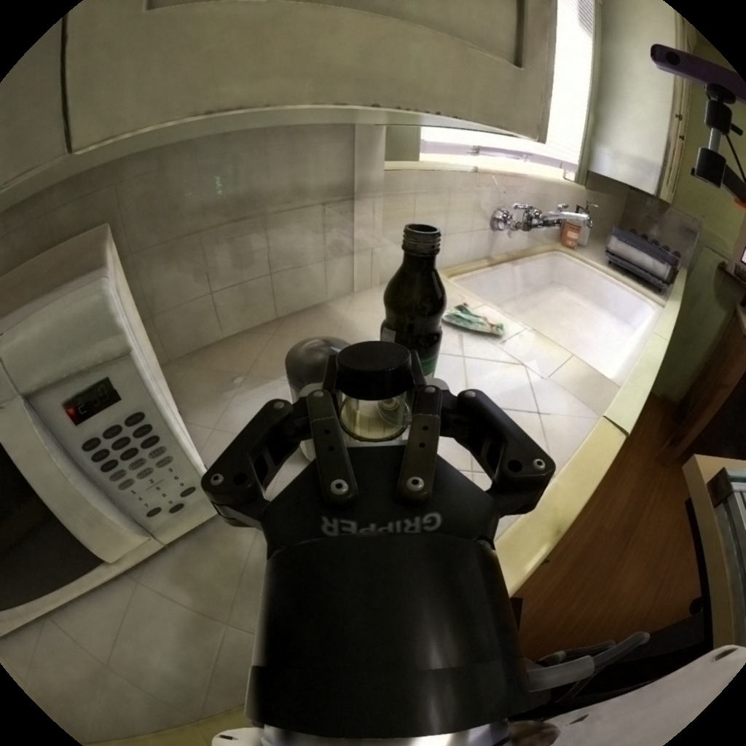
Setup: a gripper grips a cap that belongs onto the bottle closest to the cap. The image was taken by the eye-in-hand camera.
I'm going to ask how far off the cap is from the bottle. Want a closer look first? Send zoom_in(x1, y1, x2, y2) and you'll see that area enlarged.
zoom_in(320, 340, 440, 460)
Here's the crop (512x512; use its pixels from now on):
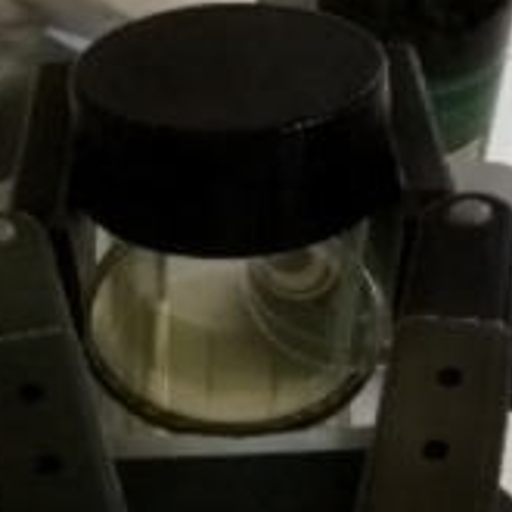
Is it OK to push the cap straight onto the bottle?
No. Swing the cap's back end 4° right and 13° towards the camera, pivoting on its leading end. Then push it straight on.
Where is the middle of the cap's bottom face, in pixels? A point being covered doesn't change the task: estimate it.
x=233, y=174
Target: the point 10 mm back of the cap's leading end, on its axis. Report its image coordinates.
x=230, y=104
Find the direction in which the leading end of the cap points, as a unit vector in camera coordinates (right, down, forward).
[0.04, 0.88, 0.47]
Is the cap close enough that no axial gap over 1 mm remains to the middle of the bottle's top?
No
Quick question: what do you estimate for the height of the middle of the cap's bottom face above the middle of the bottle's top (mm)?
12
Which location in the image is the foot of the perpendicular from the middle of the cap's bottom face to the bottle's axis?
x=238, y=175
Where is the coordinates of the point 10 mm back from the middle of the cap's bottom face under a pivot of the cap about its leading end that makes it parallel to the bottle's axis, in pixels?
x=235, y=114
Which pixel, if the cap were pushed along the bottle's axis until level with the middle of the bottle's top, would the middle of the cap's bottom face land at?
x=230, y=240
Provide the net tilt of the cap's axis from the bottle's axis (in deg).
14
